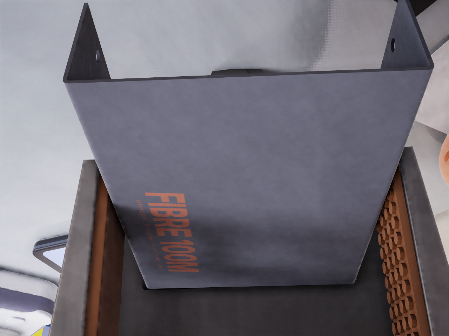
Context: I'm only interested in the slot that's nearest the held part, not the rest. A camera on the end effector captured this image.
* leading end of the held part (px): [248, 251]
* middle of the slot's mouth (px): [247, 246]
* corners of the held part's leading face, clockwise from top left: [152, 222], [343, 217], [355, 284], [145, 288]
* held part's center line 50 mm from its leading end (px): [246, 165]
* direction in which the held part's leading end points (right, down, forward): [0.05, 0.61, 0.79]
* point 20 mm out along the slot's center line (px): [247, 219]
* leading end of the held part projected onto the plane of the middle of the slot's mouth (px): [248, 258]
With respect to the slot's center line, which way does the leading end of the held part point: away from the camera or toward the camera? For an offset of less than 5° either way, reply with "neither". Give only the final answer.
neither
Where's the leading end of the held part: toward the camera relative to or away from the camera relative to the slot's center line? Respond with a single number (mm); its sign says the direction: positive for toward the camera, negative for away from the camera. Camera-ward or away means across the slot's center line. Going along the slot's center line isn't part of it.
4
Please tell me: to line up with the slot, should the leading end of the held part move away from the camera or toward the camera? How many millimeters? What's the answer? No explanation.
away, 4 mm
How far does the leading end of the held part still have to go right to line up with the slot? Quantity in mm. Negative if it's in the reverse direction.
-1
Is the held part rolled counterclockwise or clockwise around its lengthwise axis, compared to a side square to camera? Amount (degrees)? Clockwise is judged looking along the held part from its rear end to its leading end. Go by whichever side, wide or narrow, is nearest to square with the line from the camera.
counterclockwise, 1°
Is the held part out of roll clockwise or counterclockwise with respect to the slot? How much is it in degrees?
clockwise, 1°
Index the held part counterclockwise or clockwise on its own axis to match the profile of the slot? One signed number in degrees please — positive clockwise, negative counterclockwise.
-1
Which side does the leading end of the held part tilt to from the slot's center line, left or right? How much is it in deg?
right, 1°
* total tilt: 2°
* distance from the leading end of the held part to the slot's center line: 5 mm
